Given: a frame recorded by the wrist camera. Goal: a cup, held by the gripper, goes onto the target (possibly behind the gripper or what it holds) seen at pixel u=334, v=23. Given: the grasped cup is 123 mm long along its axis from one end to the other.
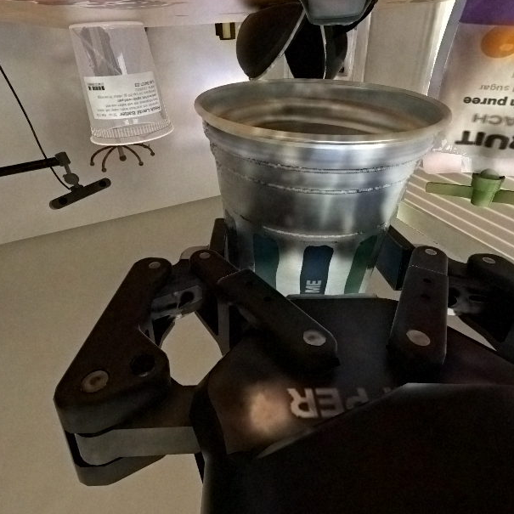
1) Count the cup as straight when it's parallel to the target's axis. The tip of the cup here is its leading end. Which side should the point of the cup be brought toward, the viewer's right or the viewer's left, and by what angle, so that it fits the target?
The viewer's left, 4°

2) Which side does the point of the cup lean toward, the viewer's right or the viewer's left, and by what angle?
The viewer's right, 4°

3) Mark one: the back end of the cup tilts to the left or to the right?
left

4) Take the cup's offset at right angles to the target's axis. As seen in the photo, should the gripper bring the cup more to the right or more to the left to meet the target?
It should bring it more to the right.

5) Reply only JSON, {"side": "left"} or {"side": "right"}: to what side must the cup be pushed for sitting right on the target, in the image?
{"side": "right"}
